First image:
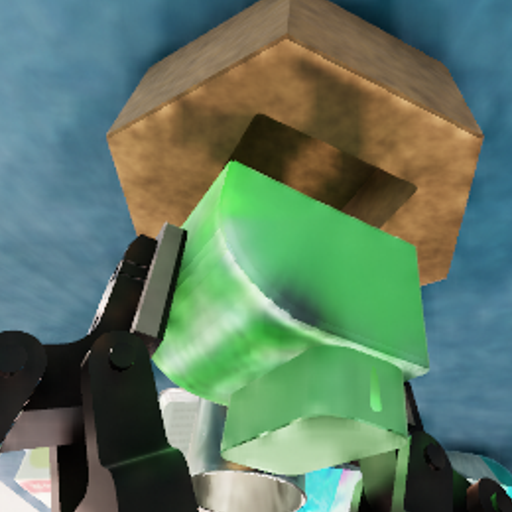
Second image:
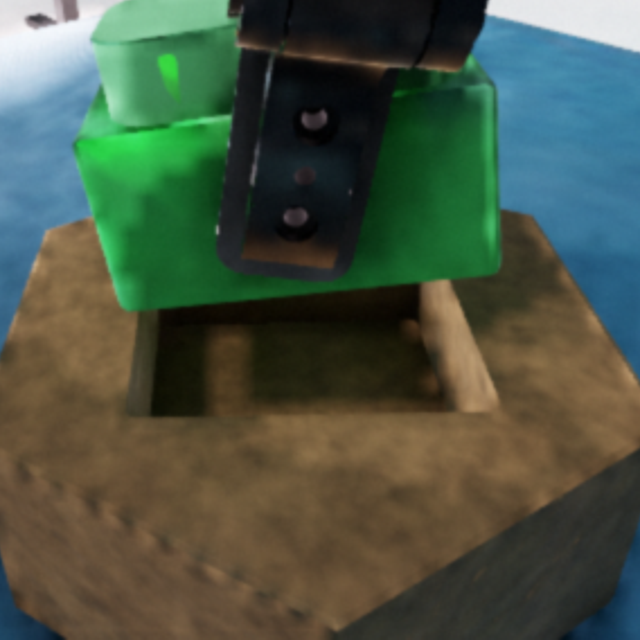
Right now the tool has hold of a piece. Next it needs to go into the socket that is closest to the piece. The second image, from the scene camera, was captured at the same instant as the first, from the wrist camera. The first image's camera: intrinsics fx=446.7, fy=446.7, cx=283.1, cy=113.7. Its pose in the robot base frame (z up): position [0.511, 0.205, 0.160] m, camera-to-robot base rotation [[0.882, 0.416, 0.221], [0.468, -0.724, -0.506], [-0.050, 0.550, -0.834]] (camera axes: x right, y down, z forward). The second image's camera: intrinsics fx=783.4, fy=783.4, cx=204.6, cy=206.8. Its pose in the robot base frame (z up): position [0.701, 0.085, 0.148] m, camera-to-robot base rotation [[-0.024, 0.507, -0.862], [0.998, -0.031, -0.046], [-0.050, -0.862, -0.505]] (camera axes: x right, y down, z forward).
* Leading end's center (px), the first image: [273, 255]
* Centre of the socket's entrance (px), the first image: [292, 214]
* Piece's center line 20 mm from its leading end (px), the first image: [264, 315]
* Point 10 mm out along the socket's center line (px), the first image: [291, 235]
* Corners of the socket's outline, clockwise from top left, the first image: [257, 111], [420, 187], [318, 291], [180, 238]
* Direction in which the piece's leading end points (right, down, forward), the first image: [0.11, -0.64, 0.76]
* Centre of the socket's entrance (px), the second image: [297, 307]
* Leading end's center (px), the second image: [298, 204]
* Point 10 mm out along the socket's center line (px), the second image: [297, 269]
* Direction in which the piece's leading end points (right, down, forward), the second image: [0.18, 0.85, 0.50]
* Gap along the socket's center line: 21.6 mm
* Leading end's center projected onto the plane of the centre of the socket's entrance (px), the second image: [297, 288]
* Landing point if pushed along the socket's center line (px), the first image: [277, 207]
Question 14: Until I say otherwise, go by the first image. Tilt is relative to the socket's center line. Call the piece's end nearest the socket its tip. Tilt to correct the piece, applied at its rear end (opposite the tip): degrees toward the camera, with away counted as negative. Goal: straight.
7°
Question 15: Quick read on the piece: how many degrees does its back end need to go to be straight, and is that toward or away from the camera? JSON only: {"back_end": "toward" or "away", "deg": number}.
{"back_end": "toward", "deg": 7}
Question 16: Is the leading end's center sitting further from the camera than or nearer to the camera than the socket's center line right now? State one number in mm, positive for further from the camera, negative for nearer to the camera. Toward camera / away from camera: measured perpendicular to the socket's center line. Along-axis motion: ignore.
-3.3
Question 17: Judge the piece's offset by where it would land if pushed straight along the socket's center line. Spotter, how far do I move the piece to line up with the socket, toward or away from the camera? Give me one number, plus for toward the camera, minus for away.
-3.3 mm
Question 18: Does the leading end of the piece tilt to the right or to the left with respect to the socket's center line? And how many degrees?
3 deg right
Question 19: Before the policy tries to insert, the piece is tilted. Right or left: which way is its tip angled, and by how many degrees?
Right, 3 degrees
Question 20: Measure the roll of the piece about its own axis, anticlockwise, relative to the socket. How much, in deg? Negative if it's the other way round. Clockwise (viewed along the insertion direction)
-3
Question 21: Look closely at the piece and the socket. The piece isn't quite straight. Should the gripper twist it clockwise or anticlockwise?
anticlockwise
